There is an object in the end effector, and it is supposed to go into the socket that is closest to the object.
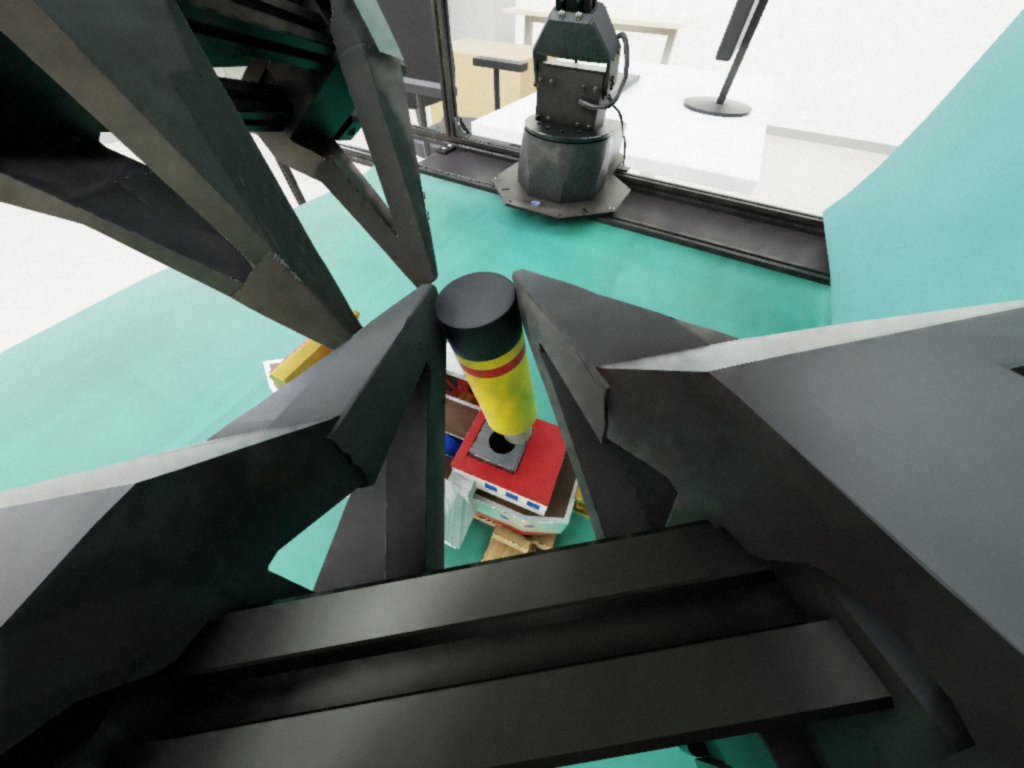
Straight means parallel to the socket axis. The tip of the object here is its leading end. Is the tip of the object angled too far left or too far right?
Too far right
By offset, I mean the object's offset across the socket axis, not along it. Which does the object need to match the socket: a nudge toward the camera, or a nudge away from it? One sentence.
It needs a nudge away from the camera.
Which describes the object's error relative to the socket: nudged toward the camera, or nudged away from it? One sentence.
It's nudged toward the camera.
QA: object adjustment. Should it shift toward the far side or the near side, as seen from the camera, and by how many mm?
Far side, 4.8 mm
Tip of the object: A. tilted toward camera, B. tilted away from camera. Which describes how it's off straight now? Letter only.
B
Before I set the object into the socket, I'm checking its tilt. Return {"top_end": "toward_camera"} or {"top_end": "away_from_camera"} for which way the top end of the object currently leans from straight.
{"top_end": "toward_camera"}
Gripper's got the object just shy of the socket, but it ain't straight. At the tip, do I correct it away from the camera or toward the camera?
Toward
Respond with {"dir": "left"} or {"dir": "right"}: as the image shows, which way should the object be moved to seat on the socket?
{"dir": "left"}
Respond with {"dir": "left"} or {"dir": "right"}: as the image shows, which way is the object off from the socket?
{"dir": "right"}
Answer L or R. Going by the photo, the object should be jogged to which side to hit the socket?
L
